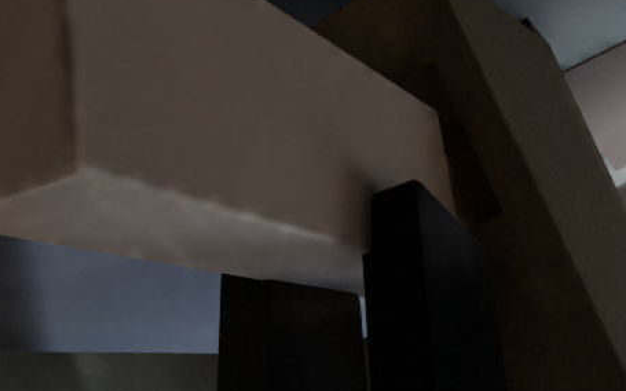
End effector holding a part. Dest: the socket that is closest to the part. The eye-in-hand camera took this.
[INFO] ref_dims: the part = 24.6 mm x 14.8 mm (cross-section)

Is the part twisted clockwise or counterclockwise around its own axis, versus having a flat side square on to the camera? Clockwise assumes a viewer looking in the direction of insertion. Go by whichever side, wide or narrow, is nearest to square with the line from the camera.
Counterclockwise
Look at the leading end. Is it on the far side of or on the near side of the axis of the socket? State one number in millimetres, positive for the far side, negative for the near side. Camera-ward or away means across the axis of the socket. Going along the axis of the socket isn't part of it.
-1.0
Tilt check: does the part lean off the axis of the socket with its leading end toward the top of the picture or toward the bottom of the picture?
Down
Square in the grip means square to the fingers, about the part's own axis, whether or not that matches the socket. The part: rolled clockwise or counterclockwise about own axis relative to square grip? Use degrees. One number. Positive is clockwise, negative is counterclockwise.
3
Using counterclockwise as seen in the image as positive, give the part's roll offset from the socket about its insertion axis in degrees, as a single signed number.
-12
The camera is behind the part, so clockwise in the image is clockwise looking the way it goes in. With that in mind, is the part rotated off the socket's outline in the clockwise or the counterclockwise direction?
It's rotated off in the clockwise direction.
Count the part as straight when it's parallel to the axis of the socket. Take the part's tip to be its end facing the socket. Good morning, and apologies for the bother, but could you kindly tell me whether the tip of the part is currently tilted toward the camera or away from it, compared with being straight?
Toward
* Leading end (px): [405, 204]
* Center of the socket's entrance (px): [423, 158]
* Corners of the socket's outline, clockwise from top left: [348, 109], [432, 60], [503, 212], [413, 258]
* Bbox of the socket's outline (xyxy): [348, 60, 503, 258]
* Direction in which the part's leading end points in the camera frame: [0.44, 0.20, 0.88]
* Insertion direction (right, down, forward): [0.42, 0.07, 0.91]
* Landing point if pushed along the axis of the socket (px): [422, 206]
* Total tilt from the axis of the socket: 8 degrees
